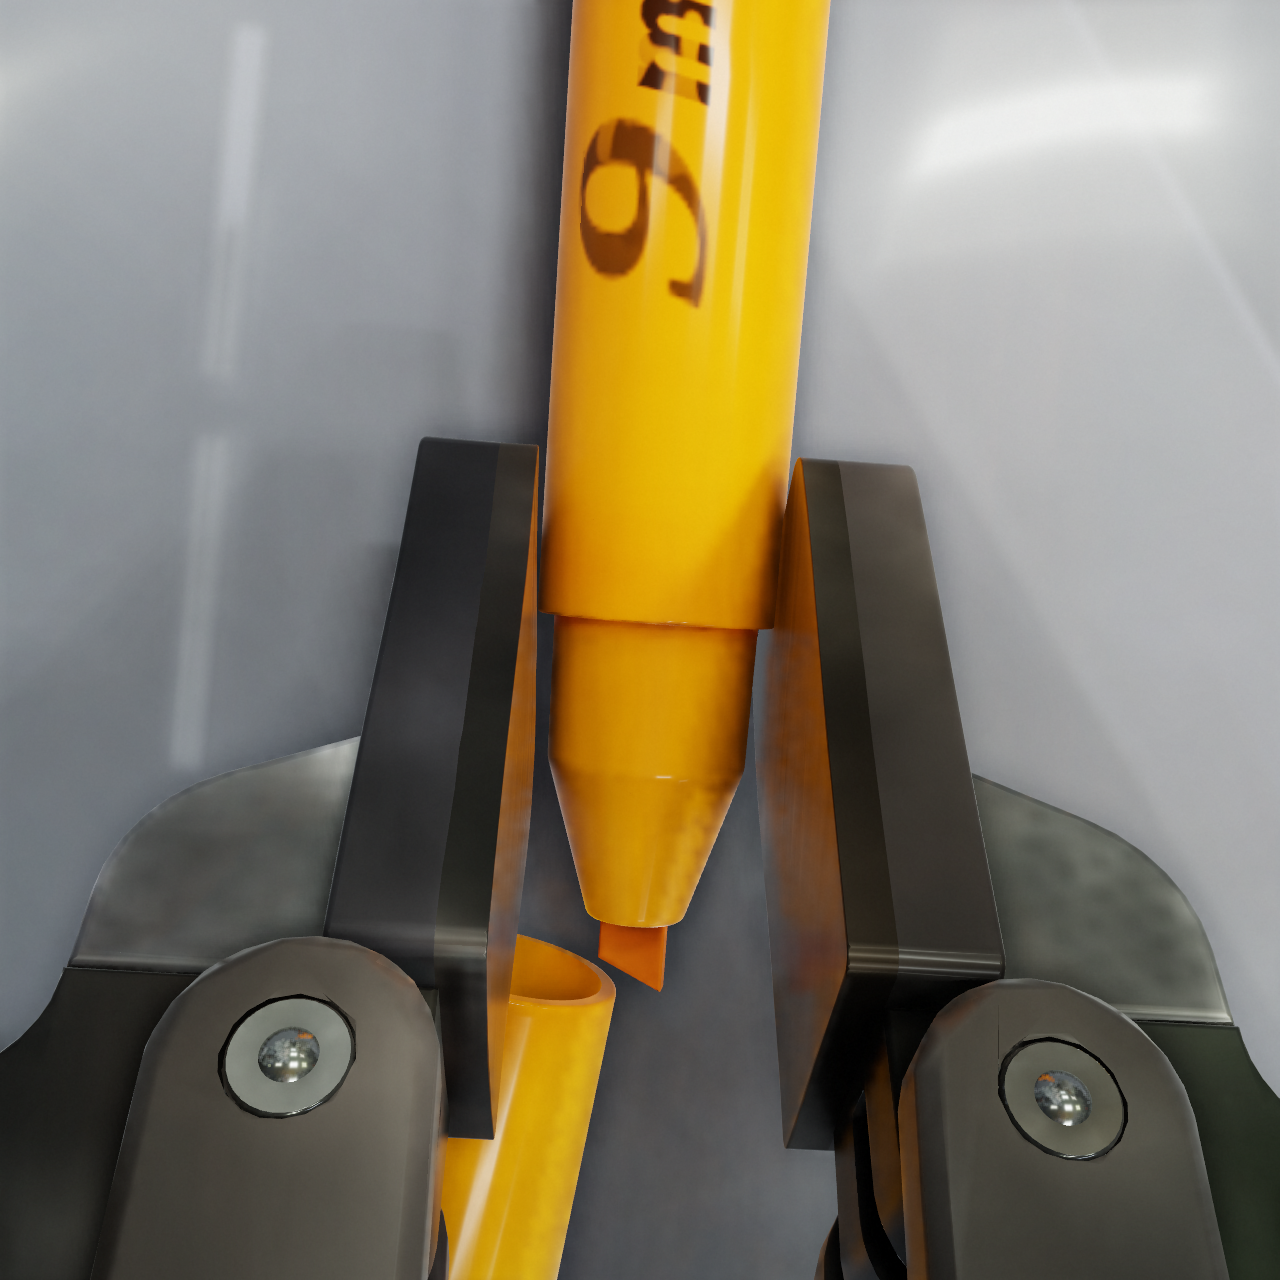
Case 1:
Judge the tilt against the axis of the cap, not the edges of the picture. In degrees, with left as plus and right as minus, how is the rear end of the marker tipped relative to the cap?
+10°
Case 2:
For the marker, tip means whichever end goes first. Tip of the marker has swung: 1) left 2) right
2
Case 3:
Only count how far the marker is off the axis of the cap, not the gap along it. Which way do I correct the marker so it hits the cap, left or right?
left
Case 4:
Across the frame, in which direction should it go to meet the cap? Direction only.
left
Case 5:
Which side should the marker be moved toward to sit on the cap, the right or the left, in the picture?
left
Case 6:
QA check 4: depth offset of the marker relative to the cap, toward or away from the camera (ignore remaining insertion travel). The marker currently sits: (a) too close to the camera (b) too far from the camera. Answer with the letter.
a
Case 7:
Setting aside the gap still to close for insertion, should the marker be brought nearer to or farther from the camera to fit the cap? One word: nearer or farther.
farther
